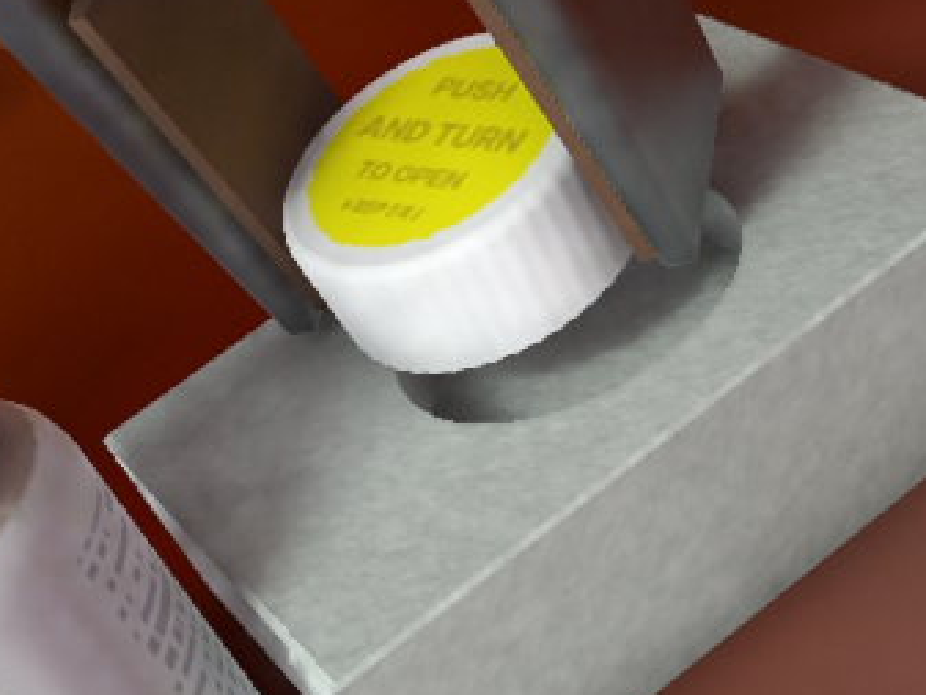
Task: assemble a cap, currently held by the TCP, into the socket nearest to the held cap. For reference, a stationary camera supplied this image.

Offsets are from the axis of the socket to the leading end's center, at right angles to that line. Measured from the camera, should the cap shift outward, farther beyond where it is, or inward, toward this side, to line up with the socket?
Inward

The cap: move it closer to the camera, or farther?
Closer

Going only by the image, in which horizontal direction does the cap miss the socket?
Leftward

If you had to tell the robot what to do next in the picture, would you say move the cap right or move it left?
I'd say move it right.

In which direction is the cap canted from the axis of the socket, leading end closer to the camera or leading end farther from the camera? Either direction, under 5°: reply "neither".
farther

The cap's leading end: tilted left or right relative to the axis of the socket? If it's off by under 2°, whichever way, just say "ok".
right

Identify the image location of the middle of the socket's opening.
[565, 294]

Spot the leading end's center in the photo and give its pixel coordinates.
[496, 243]

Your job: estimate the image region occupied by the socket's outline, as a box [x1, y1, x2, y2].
[394, 178, 741, 424]

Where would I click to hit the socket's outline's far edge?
[521, 214]

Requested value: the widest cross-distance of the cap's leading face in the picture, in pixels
343 px

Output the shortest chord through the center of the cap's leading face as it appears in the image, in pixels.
200 px

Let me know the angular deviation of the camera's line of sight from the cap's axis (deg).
55°

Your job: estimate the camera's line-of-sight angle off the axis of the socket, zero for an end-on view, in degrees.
59°

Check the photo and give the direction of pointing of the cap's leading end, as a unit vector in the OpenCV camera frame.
[0.40, 0.62, 0.67]

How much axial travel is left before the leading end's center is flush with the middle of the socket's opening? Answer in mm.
3 mm

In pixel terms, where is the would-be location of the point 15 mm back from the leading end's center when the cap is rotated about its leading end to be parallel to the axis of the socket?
[436, 132]

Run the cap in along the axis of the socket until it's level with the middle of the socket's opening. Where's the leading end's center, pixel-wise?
[508, 265]

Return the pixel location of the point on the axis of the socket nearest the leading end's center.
[553, 271]
